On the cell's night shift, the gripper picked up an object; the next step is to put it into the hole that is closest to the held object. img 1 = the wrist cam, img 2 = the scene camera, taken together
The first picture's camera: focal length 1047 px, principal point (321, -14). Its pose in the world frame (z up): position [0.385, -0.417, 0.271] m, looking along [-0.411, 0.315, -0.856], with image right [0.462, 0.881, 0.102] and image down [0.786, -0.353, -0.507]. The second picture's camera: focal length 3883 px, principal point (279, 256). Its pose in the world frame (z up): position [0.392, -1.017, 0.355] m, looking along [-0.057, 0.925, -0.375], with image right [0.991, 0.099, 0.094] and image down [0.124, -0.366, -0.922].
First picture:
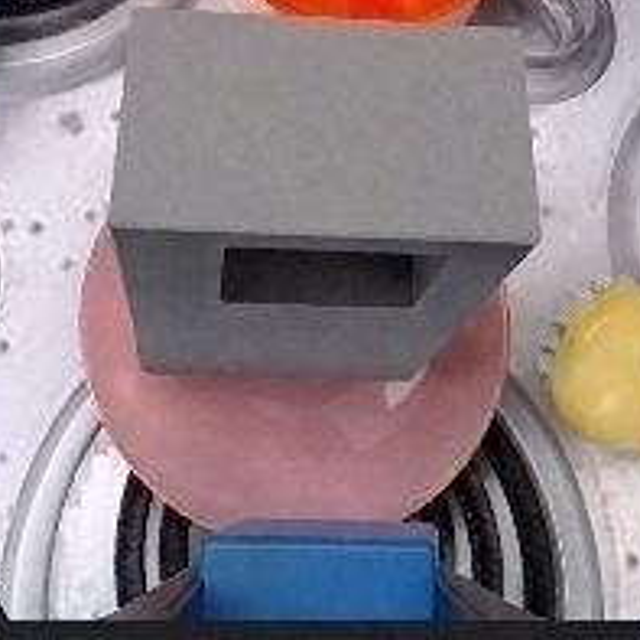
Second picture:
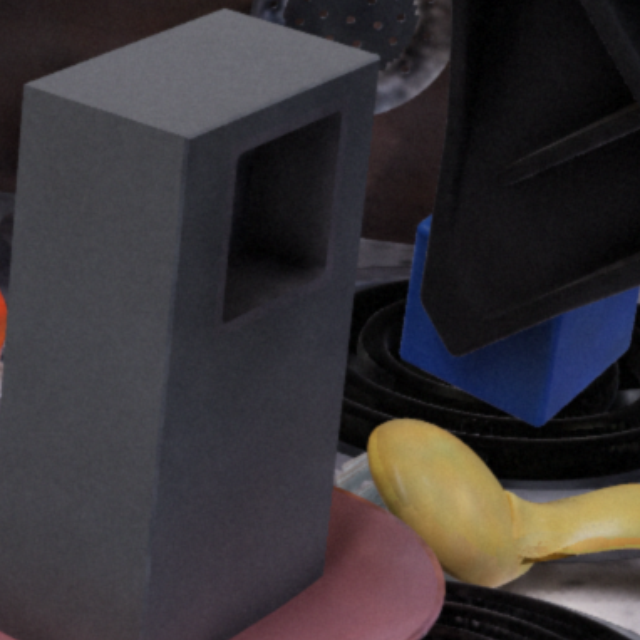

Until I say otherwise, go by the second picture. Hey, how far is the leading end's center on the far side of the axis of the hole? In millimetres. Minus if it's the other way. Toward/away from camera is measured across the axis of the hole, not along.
-2
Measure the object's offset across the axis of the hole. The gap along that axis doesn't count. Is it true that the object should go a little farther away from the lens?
Yes
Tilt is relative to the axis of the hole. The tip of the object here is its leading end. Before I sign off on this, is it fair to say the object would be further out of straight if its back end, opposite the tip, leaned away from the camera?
Yes
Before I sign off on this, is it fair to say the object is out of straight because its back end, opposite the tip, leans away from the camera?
Yes
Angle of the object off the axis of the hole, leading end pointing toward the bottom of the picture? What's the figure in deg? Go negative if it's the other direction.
-7.2
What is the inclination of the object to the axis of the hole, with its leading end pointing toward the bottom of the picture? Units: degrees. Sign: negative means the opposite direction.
-7.2
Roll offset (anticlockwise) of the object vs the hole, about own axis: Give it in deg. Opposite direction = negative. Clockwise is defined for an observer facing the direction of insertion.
+12.0
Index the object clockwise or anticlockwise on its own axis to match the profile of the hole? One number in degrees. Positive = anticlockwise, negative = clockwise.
-12.0
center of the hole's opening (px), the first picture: (326, 280)
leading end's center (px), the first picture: (327, 527)
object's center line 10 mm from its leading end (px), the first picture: (326, 611)
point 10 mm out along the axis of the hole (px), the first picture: (326, 345)
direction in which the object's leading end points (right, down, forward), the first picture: [0.01, -0.92, 0.38]
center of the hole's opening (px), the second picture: (282, 216)
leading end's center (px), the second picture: (453, 253)
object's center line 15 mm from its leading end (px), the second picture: (526, 288)
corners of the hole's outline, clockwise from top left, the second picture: (237, 154), (342, 109), (324, 274), (221, 325)
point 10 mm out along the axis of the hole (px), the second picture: (329, 231)
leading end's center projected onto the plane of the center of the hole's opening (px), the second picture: (284, 197)
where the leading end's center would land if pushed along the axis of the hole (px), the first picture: (328, 274)
